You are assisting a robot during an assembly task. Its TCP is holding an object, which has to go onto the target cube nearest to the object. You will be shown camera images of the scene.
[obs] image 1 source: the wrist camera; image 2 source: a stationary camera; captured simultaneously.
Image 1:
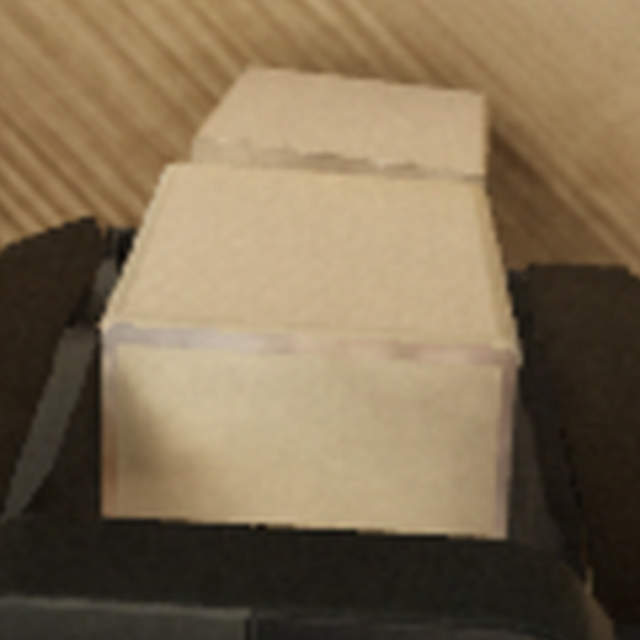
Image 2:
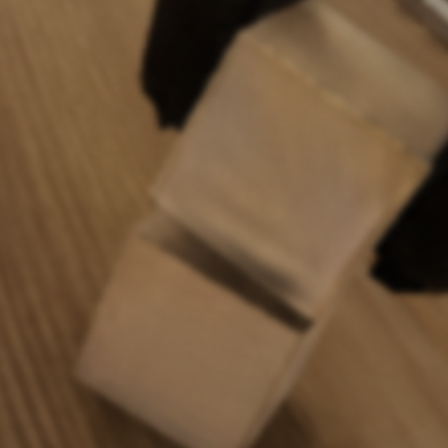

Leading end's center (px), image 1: (319, 319)
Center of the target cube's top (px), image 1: (324, 290)
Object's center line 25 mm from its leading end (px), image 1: (306, 488)
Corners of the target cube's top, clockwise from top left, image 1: (188, 136), (489, 173), (462, 447), (170, 402)
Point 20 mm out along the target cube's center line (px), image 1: (294, 392)
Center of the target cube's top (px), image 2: (251, 246)
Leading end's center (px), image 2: (265, 220)
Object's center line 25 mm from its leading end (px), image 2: (351, 90)
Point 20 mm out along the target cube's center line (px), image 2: (306, 138)
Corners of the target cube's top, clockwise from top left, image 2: (128, 227), (210, 173), (359, 264), (304, 336)
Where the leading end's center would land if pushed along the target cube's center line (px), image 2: (252, 248)
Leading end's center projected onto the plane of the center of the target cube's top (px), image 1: (326, 295)

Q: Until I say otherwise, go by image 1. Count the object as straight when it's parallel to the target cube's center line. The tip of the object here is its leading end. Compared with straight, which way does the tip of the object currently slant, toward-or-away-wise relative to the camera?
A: Toward the camera

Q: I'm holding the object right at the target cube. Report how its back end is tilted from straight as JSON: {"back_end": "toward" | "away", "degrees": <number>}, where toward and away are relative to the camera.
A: {"back_end": "away", "degrees": 2}

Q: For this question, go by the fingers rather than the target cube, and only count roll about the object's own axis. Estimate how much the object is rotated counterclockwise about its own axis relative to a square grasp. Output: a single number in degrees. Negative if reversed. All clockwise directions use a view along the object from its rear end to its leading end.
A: -2

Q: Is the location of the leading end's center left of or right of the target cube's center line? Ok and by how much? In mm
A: Right, 0.3 mm

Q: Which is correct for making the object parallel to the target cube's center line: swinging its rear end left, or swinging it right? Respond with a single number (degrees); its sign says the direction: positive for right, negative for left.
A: -6

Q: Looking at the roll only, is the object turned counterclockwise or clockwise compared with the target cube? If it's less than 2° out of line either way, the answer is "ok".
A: ok

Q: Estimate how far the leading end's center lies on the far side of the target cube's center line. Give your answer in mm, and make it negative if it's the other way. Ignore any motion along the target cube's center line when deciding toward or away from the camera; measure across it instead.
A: 0.4
